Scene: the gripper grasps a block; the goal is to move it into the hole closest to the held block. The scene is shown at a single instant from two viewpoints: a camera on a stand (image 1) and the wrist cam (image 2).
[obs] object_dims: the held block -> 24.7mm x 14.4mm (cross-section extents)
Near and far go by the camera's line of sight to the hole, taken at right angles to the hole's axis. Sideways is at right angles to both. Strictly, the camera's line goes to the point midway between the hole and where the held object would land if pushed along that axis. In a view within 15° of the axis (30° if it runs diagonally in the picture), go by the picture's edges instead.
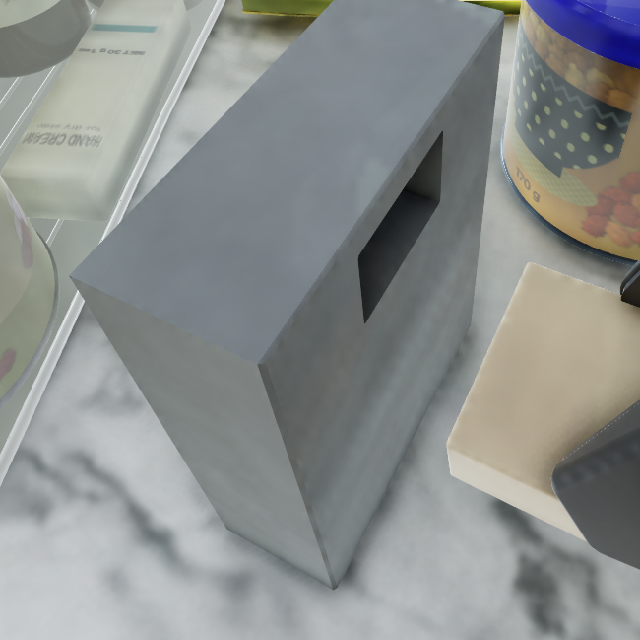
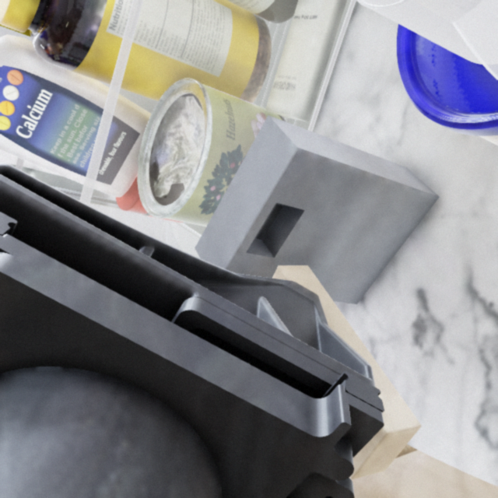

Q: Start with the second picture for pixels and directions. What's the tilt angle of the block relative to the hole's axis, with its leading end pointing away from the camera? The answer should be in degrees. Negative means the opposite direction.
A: -0.2
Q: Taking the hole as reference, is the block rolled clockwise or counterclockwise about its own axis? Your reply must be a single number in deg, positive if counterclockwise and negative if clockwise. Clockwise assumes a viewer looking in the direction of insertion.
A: 9.9
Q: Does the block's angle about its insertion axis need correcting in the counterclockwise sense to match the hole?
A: No.
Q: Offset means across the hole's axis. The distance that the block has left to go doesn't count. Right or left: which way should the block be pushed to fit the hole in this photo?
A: It should be pushed to the right.
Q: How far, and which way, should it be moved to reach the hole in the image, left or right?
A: 10.6 mm right
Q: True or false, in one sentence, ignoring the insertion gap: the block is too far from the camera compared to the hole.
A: True, it is too far from the camera.
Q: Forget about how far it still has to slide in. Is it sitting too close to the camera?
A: No
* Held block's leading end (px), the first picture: [488, 368]
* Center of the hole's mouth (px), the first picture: [404, 225]
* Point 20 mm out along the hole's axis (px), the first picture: [541, 275]
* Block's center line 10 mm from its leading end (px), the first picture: [567, 402]
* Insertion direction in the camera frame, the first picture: [-0.88, -0.33, 0.33]
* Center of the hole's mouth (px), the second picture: [275, 231]
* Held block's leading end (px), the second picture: [281, 288]
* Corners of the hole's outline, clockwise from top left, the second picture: [276, 202], [304, 210], [274, 257], [245, 252]
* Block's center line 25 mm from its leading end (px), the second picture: [310, 334]
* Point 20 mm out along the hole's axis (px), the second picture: [297, 262]
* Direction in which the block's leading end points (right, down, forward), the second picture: [-0.39, -0.63, 0.68]
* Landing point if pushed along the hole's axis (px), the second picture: [263, 259]
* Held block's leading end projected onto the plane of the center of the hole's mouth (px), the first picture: [356, 313]
